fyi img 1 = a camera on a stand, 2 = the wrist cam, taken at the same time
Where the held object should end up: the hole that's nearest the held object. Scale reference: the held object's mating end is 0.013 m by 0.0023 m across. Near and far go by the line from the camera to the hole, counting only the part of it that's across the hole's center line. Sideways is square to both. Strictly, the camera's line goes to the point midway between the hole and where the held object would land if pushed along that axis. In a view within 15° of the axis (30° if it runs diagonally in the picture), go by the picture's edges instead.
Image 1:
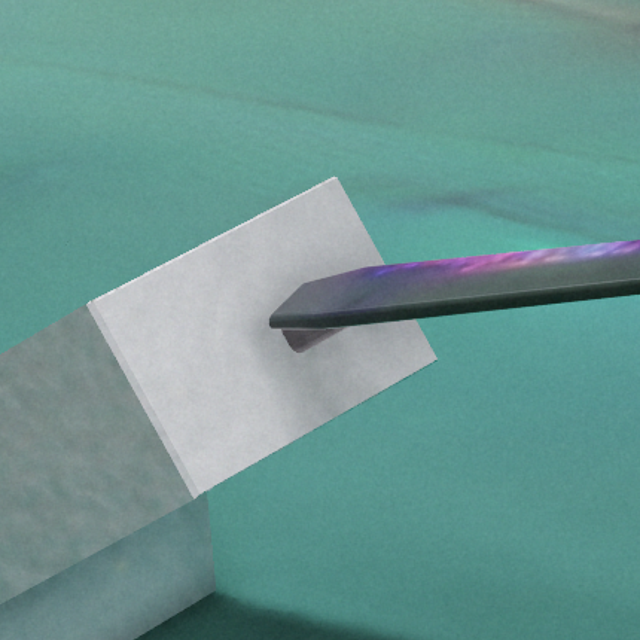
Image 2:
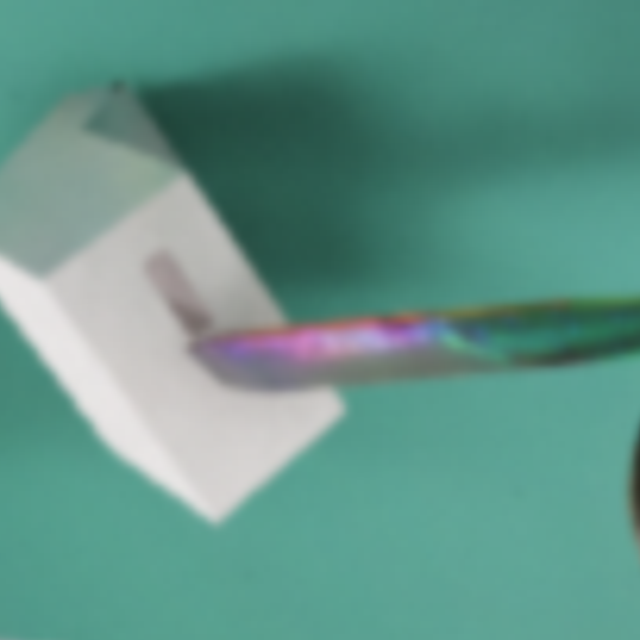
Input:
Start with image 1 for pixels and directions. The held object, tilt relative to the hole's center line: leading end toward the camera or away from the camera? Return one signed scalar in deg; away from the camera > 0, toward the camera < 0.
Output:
-5

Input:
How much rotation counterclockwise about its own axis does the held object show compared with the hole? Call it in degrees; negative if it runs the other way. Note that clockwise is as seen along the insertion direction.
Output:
10

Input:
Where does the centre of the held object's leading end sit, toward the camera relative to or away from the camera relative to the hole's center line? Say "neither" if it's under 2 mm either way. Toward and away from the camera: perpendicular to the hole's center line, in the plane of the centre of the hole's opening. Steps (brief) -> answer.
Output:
Image 1: leading end at [289, 305], hole at [323, 319]
Image 2: leading end at [209, 366], hole at [179, 294]
Let g be the gap along the axis, d the offset away from image 1's camera, and s the offset downward in image 1
s ≈ -3.4 mm
In image 1 it looks -2.7 mm out along the axis: 0.75 g + 0.66 d = -2.7
In image 2 it looks 9.1 mm out along the axis: 0.44 g - 0.82 d + 0.36 s = 9.1
Solving: g = 5.1 mm, d = -9.9 mm
Final answer: Toward

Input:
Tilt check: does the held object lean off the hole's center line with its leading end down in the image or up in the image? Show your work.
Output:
Leading end at [289, 305]
30 mm back along its center line: [505, 282]
If it were straight, that would be at [461, 207]
The difference has a component of 86.7 px down in the image
At about 8.8 px/mm, that's 86.7 / 8.8 = 9.9 mm
Its tail end leans asin(9.9 / 30) = 19° that way, so its leading end points up in the image
Final answer: Up

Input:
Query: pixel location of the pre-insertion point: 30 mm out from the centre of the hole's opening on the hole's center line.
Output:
[494, 223]

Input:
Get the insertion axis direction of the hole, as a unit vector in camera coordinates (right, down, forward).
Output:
[-0.66, 0.36, 0.66]

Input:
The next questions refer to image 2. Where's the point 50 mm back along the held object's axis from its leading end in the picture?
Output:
[439, 343]

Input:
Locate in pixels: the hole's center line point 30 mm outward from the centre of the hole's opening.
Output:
[266, 339]

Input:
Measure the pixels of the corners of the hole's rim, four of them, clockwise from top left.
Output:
[139, 265], [164, 245], [218, 322], [193, 342]

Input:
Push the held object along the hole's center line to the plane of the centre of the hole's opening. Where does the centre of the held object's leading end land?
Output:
[195, 358]

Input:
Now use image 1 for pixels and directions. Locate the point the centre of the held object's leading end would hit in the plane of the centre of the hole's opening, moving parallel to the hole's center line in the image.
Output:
[261, 321]

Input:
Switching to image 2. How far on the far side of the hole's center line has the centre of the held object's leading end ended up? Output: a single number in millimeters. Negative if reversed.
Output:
7.8
